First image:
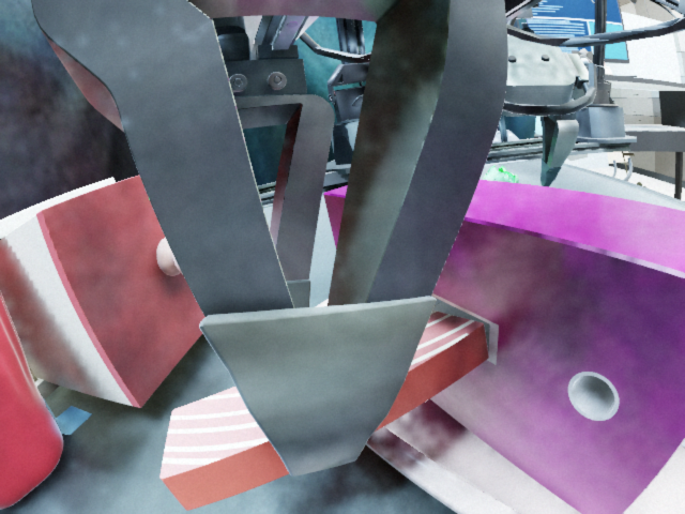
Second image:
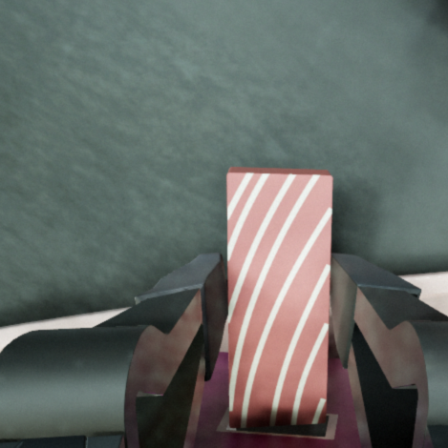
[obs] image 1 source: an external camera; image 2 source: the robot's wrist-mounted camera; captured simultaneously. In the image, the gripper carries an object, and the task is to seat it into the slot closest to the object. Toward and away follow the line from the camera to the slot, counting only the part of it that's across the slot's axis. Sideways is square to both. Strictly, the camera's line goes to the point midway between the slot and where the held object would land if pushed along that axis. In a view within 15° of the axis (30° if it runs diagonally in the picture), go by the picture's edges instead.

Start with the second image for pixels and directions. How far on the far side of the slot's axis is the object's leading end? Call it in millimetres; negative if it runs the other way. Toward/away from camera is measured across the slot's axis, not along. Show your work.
The second image: leading end at (277, 417), slot at (278, 422)
The first image: leading end at (450, 328), slot at (448, 319)
Let g be the gap along the axis, d the offset away from the second image's camera, and s the offset to the right in the second image
s ≈ -0.2 mm
In the second image it looks 1.5 mm out along the axis: 0.84 g + 0.55 d = 1.5
In the first image it looks 2.3 mm across the axis (down is positive): 0.85 d - 0.52 s = 2.3
Solving: g = 0.1 mm, d = 2.6 mm
Answer: +2.6
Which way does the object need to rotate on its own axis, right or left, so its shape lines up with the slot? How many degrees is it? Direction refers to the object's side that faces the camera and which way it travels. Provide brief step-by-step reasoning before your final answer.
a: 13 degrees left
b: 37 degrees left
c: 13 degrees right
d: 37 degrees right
Across its leading end, its midline runs from (230, 419) to (324, 415)
Matched to the slot, that would run from (232, 412) to (324, 421)
So it's rolled about 13° right
Answer: a
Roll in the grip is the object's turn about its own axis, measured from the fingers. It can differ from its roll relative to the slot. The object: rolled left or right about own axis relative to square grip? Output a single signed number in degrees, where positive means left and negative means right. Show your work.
Across its leading end, its midline runs from (230, 419) to (324, 415)
Square in the fingers, that would run from (230, 418) to (324, 415)
So it's rolled about 1° right
Answer: -1
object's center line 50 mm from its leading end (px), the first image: (268, 420)
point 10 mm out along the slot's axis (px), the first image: (418, 337)
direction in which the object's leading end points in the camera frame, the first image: [0.88, -0.33, 0.35]
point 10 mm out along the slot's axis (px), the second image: (278, 390)
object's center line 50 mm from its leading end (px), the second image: (279, 251)
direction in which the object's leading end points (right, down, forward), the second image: [-0.03, 0.98, 0.18]
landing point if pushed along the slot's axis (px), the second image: (277, 417)
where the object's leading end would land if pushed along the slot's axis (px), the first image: (450, 328)
